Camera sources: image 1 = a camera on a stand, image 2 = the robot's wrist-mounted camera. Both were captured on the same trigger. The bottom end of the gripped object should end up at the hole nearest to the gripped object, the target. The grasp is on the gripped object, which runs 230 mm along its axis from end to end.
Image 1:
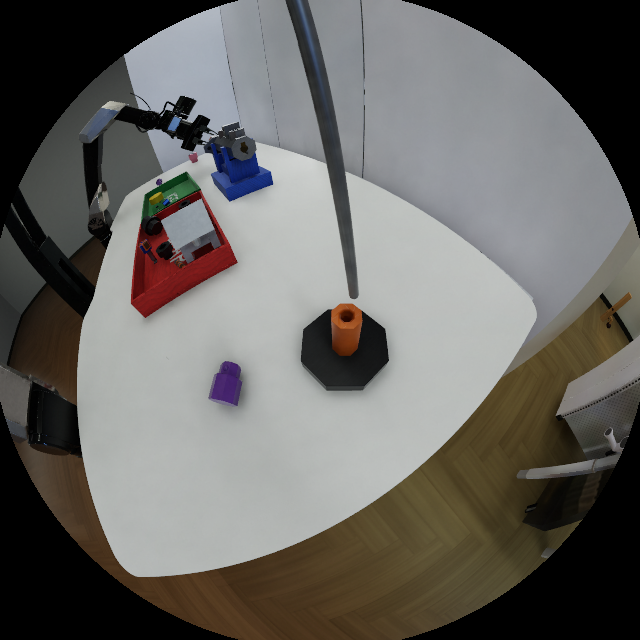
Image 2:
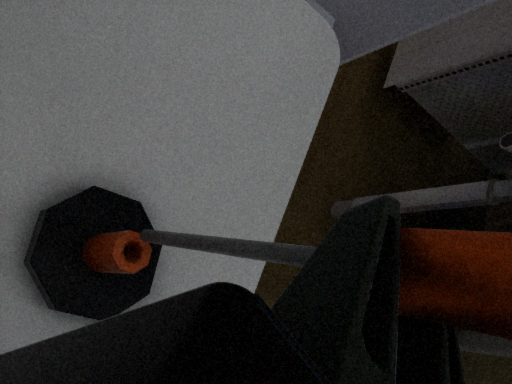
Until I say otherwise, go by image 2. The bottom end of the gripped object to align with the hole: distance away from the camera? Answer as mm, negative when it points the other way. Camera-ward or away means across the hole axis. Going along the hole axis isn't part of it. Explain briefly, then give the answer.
Image 2: leading end at (144, 235), hole at (132, 251)
Image 1: leading end at (354, 296), hole at (346, 315)
Let g be the gap along the axis, d the offset away from image 2's camera, and s the offset downward in image 2
s ≈ -7.5 mm
In image 2 it looks 6.0 mm out along the axis: 0.41 g + 0.91 d + 0.03 s = 6.0
In image 1 it looks 12.0 mm out along the axis: 0.56 g - 0.29 d - 0.78 s = 12.0
Solving: g = 11.8 mm, d = 1.5 mm
Answer: -1.5
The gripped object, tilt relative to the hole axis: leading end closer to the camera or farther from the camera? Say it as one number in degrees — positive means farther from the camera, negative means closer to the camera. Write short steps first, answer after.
Leading end at (144, 235)
50 mm back along its center line: (187, 241)
If it were straight, that would be at (197, 230)
The difference has a component of 10.4 px closer to the camera
At about 2.13 px/mm, that's 10.4 / 2.13 = 4.9 mm
Its tail end leans asin(4.9 / 50) = 6° that way, so its leading end points farther from the camera
Answer: 6
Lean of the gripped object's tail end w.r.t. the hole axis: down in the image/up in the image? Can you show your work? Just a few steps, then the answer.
Leading end at (144, 235)
50 mm back along its center line: (187, 241)
If it were straight, that would be at (197, 230)
The difference has a component of 10.0 px down in the image
At about 2.45 px/mm, that's 10.0 / 2.45 = 4.1 mm
Its tail end leans asin(4.1 / 50) = 5° that way, so its leading end points up in the image
Answer: down
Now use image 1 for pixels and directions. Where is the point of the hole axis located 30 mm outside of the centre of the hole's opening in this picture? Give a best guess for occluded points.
(348, 284)
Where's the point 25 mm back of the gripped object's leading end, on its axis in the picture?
(351, 269)
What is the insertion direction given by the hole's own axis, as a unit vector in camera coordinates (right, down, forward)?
[0.06, 0.54, 0.84]
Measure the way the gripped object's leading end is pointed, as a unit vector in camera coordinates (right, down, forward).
[0.19, 0.51, 0.84]
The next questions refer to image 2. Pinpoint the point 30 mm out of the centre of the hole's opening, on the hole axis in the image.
(160, 250)
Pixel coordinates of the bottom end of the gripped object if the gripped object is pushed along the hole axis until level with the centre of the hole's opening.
(134, 236)
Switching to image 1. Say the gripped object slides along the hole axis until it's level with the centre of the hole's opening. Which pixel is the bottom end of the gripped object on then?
(353, 307)
